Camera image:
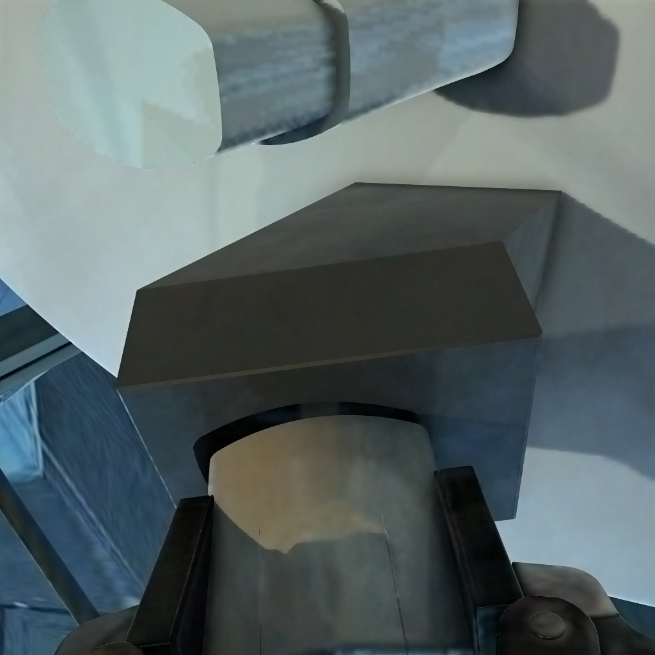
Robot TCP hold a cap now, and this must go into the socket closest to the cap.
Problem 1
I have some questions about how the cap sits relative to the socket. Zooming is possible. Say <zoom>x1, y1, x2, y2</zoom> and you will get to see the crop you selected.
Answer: <zoom>100, 255, 500, 655</zoom>
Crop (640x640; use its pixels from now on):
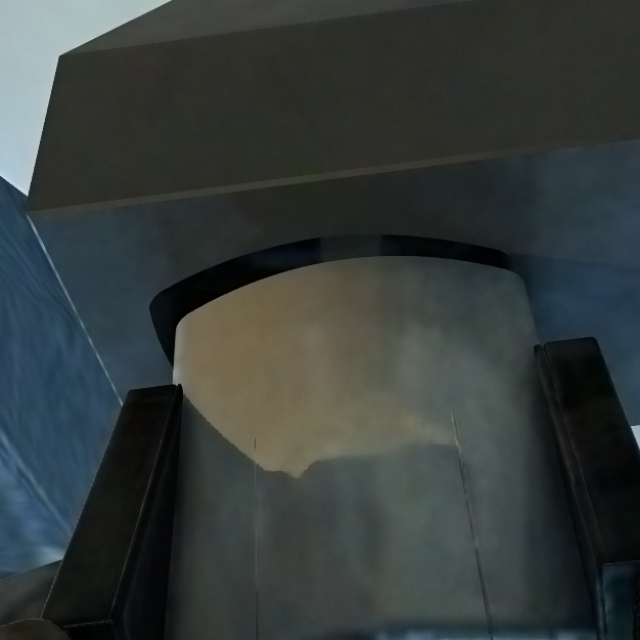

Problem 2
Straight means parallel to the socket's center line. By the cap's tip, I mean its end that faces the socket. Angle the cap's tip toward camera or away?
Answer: toward

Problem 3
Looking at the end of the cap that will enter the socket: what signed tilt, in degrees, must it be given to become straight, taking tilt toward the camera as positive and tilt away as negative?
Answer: 4°

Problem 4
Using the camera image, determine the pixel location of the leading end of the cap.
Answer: x=355, y=338

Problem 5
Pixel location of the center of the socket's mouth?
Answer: x=338, y=319

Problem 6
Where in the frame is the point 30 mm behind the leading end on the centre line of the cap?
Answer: x=373, y=558

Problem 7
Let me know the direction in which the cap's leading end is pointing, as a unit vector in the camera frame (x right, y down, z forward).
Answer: [-0.07, -0.63, 0.78]

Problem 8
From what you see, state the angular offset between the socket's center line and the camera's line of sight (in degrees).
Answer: 54°

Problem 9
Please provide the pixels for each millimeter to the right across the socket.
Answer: 7.6

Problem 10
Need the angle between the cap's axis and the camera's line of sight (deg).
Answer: 51°

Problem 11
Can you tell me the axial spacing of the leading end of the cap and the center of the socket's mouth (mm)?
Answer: 3.0 mm

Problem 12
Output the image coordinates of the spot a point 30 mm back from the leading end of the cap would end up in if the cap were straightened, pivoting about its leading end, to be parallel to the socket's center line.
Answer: x=373, y=567

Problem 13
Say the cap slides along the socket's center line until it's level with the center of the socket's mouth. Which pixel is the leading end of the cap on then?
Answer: x=354, y=318

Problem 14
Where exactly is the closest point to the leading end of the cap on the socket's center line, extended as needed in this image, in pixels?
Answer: x=339, y=339
